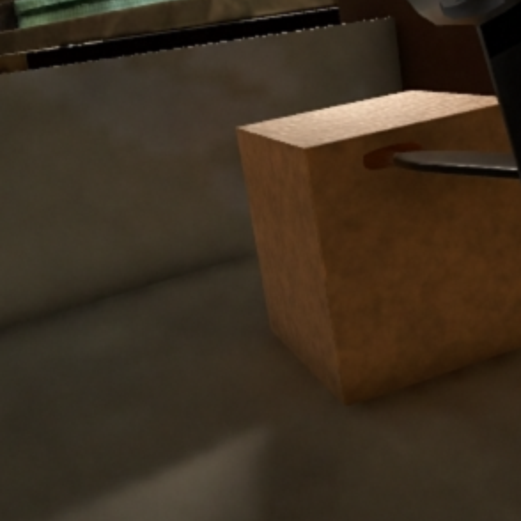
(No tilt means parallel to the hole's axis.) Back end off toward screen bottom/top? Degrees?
Toward screen top, 5°
